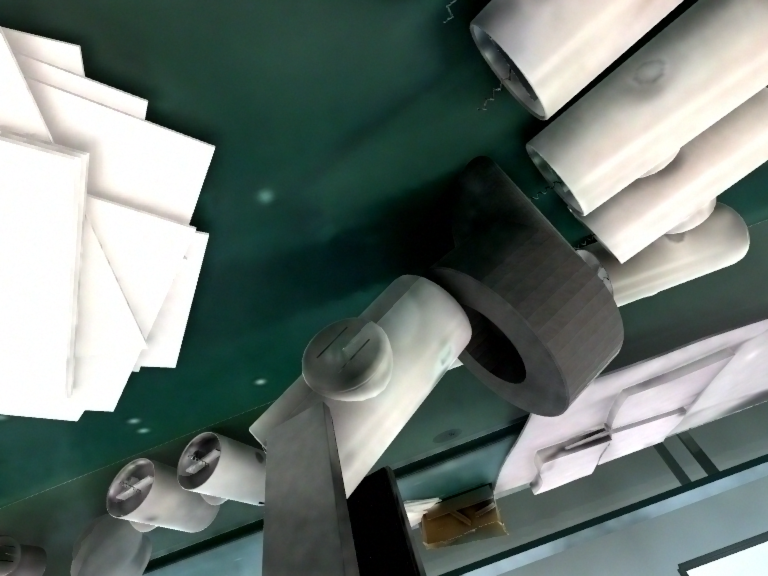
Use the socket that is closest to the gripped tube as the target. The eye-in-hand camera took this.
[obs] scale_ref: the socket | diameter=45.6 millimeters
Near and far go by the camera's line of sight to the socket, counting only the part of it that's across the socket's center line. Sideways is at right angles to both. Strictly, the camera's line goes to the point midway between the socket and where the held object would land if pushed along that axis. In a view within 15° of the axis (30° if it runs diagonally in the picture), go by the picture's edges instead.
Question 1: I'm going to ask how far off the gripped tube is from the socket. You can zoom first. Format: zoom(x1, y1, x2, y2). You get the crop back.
zoom(160, 146, 590, 576)
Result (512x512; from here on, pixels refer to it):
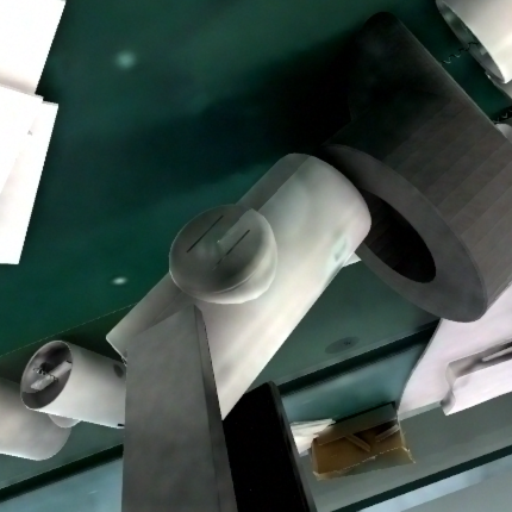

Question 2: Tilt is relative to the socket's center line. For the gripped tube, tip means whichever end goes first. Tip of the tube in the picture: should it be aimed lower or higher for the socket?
lower

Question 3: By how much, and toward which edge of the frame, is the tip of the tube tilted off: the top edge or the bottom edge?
8° toward the top edge

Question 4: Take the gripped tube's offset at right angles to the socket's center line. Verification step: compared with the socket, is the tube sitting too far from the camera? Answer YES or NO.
YES

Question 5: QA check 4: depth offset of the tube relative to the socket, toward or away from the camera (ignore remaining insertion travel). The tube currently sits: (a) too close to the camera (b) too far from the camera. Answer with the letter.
b

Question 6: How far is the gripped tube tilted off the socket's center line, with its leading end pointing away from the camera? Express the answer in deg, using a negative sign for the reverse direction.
+7

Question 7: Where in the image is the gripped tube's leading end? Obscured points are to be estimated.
(325, 193)

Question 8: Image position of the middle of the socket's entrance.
(385, 235)

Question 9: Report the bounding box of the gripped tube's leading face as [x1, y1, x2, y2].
[283, 150, 373, 232]

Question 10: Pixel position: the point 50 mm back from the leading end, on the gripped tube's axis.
(242, 287)

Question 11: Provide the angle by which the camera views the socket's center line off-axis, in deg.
68°

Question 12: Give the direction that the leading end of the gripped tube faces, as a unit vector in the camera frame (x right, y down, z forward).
[0.64, -0.65, 0.42]

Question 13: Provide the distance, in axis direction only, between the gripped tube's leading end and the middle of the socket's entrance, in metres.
0.0043 m

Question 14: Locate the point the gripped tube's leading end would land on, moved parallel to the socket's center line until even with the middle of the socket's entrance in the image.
(333, 186)

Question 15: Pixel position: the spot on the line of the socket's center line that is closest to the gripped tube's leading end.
(377, 242)
